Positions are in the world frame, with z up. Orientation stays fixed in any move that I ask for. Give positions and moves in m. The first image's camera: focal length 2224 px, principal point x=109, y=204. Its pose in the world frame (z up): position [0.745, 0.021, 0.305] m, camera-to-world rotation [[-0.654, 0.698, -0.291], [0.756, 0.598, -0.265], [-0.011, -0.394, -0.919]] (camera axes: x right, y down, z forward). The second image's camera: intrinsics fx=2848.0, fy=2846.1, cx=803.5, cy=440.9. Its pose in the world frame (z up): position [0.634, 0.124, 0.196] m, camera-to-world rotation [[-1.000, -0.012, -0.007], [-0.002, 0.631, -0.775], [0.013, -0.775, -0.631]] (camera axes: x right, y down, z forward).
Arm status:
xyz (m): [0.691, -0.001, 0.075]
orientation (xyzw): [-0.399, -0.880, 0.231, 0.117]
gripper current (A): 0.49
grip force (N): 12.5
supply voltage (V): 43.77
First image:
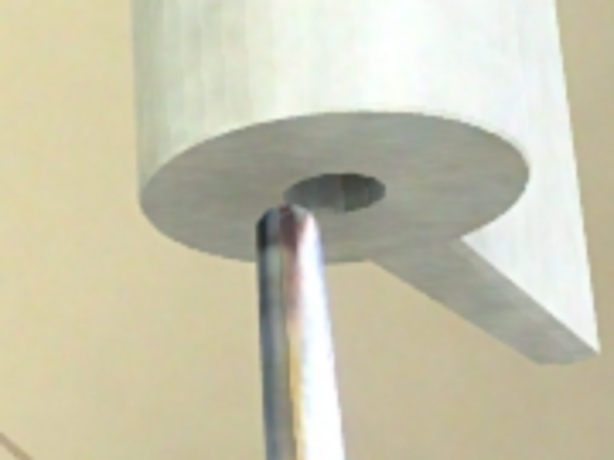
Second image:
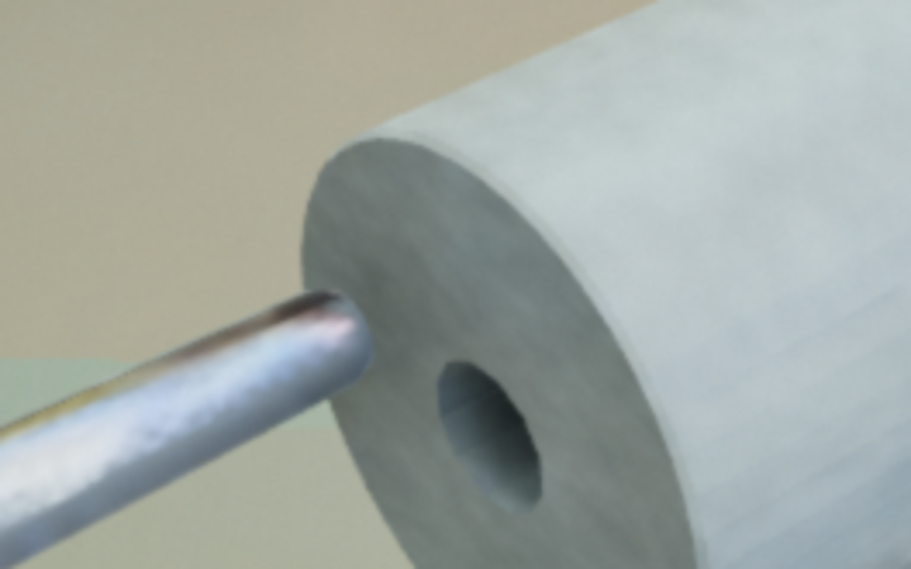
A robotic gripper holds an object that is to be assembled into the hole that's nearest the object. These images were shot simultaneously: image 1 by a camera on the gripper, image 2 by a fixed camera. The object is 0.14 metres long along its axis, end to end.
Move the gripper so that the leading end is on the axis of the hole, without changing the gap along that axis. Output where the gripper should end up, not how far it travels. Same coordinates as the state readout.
[0.687, 0.004, 0.066]

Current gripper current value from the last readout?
0.49 A
